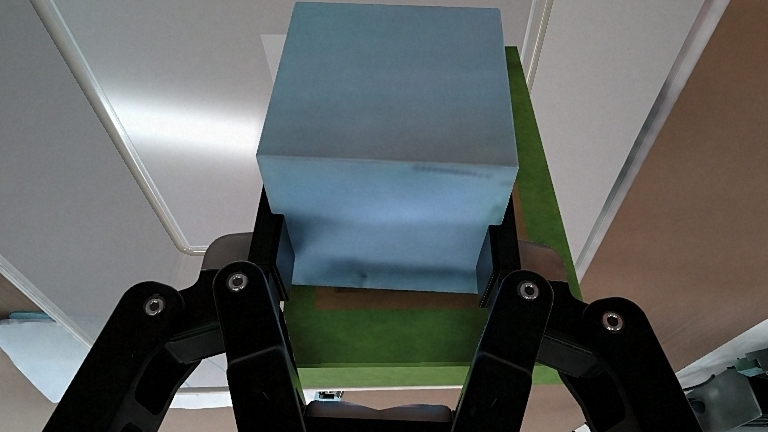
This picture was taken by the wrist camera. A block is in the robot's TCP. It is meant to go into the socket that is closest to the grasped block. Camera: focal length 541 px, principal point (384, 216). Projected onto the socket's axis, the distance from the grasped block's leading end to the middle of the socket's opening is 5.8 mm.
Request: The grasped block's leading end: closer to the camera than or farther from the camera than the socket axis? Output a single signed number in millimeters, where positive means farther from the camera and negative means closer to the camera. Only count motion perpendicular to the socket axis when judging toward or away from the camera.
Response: -3.8
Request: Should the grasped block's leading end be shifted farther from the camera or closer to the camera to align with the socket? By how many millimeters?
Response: Farther, 3.8 mm
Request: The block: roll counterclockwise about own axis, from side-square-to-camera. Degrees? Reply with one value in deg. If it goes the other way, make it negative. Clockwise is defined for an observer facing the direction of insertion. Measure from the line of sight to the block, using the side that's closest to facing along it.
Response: -2
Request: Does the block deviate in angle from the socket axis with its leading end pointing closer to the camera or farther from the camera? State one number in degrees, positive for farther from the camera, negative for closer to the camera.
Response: +1
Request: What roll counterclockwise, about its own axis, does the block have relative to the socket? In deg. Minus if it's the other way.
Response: -4
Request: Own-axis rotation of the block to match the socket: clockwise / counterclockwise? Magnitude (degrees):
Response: Counterclockwise, 4 deg
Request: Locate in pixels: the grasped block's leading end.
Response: (389, 212)
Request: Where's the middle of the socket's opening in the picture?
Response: (422, 215)
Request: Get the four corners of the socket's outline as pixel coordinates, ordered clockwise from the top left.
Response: (340, 153), (495, 152), (521, 291), (333, 292)
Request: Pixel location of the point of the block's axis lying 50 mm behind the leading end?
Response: (391, 104)
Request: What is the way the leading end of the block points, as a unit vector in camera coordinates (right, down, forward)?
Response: [0.00, 0.58, 0.81]
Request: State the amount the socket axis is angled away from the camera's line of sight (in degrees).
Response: 37 deg
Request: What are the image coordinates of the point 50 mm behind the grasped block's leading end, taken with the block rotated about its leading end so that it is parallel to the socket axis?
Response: (392, 101)
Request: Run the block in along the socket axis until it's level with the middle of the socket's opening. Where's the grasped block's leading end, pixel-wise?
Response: (389, 222)
